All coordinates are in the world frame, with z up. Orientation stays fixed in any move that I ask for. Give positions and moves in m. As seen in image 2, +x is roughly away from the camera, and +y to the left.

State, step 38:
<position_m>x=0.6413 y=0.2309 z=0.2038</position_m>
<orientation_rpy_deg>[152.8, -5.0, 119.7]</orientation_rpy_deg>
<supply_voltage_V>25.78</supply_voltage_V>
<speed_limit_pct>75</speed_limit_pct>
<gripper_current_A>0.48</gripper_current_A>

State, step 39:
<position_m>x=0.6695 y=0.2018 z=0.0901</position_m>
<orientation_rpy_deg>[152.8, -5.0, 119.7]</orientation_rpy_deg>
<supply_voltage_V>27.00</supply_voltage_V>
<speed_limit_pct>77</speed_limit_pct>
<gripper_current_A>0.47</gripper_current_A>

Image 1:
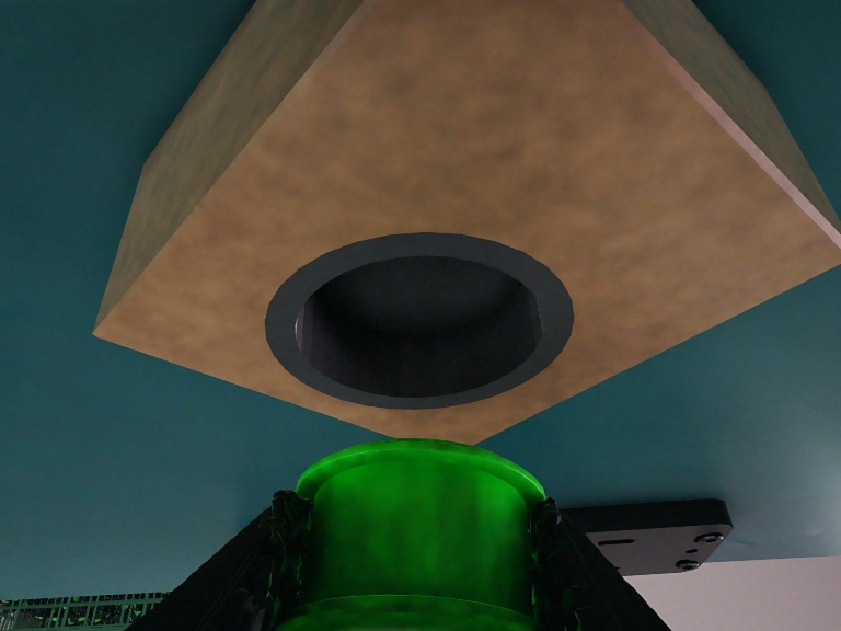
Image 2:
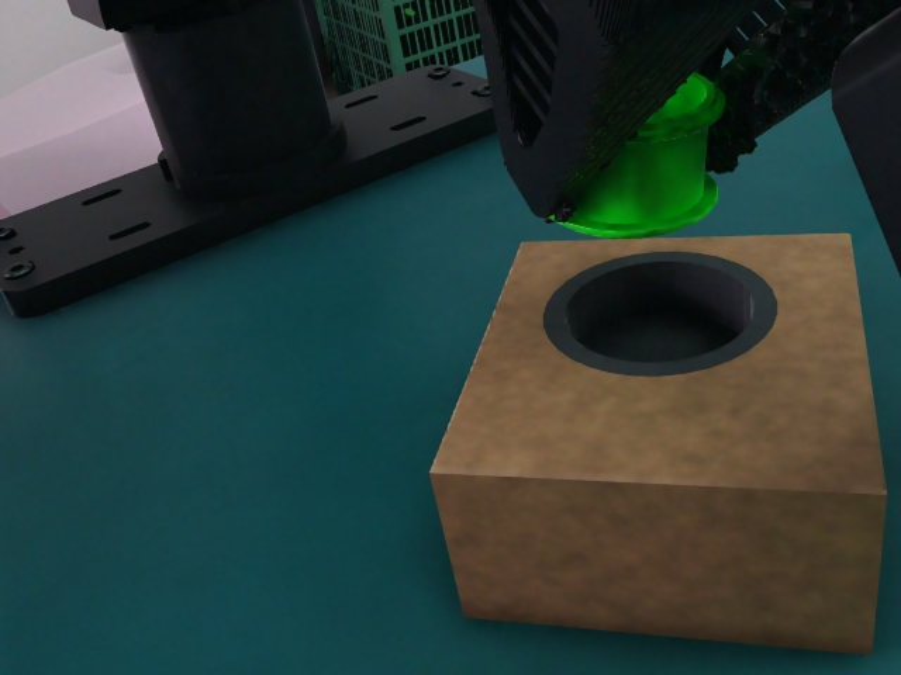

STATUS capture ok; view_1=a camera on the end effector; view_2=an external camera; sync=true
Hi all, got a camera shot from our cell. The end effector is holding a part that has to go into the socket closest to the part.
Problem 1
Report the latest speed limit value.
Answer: 77%
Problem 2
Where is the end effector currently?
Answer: x=0.6695 y=0.2018 z=0.0901
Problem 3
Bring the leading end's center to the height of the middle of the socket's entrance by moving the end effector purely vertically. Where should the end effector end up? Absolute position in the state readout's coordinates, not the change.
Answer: x=0.6695 y=0.2018 z=0.0703
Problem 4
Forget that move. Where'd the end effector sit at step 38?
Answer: x=0.6413 y=0.2309 z=0.2038
